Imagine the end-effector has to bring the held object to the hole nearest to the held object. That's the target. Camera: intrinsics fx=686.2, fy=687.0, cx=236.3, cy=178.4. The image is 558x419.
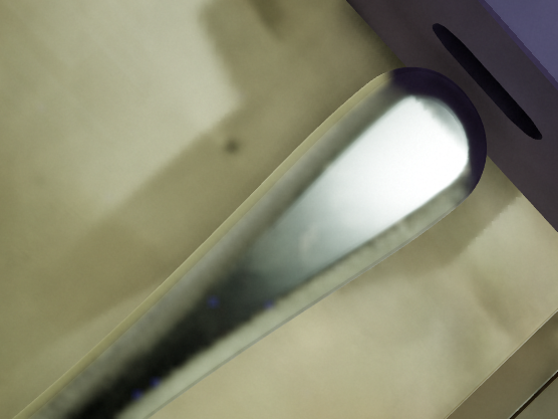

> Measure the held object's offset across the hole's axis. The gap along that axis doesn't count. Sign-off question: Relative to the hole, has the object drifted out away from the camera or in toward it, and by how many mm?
Out away from the camera, 4 mm
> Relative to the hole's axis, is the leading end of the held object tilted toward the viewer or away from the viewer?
Away
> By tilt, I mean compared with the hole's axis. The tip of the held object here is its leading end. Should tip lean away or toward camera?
toward
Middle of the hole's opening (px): [487, 82]
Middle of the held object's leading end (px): [467, 100]
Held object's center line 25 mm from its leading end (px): [357, 190]
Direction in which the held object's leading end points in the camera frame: [0.77, -0.60, 0.20]
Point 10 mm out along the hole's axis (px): [443, 125]
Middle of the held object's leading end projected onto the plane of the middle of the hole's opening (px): [480, 87]
